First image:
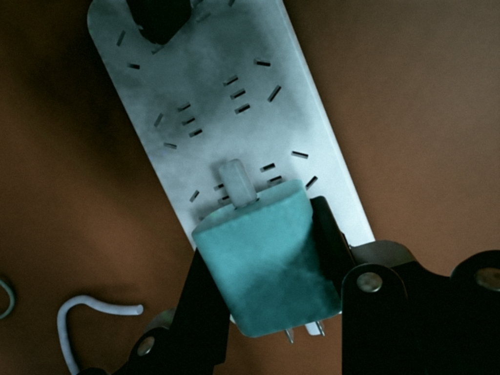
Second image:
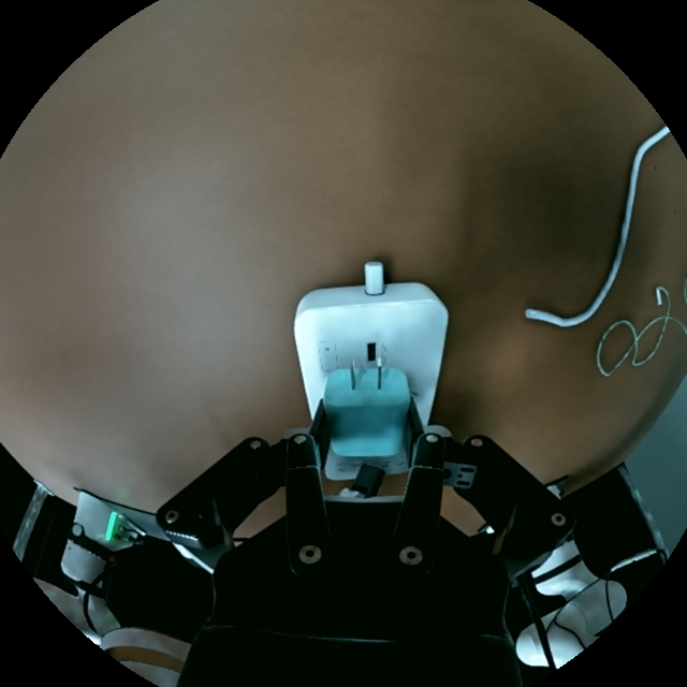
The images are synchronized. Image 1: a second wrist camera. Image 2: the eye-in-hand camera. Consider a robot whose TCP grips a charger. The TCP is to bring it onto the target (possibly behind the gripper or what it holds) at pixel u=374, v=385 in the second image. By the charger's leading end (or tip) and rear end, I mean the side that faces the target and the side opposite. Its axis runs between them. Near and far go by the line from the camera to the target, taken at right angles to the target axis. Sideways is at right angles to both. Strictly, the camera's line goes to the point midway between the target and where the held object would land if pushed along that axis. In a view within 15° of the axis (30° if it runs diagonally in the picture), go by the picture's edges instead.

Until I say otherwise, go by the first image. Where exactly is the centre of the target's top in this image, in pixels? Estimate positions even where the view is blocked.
(263, 224)
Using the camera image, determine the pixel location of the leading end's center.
(273, 238)
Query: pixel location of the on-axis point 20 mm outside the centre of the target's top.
(251, 244)
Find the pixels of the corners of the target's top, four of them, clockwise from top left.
(143, 152), (305, 66), (398, 305), (234, 333)
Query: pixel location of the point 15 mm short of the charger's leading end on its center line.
(270, 255)
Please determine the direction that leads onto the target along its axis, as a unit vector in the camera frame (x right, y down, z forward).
[0.27, -0.27, 0.92]
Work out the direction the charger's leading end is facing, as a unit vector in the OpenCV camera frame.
[0.16, -0.22, 0.96]
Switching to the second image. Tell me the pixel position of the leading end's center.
(366, 395)
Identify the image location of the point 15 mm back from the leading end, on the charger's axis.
(366, 414)
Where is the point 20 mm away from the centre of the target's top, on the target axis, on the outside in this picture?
(379, 408)
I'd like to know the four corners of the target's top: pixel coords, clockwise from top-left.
(290, 313), (451, 300), (427, 430), (317, 443)
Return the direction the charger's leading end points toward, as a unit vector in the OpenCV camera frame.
[0.06, -0.55, 0.83]
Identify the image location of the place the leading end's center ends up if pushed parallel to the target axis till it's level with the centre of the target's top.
(364, 382)
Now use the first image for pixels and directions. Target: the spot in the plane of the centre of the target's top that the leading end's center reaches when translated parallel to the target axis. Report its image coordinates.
(278, 227)
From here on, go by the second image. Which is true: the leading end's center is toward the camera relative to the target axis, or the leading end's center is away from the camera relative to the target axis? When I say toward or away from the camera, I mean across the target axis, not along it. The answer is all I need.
Toward
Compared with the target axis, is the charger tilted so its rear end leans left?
Yes
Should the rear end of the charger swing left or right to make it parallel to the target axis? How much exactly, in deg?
7° right
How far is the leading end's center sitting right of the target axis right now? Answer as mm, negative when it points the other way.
-5.8
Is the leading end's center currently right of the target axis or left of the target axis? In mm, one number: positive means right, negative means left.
-5.8
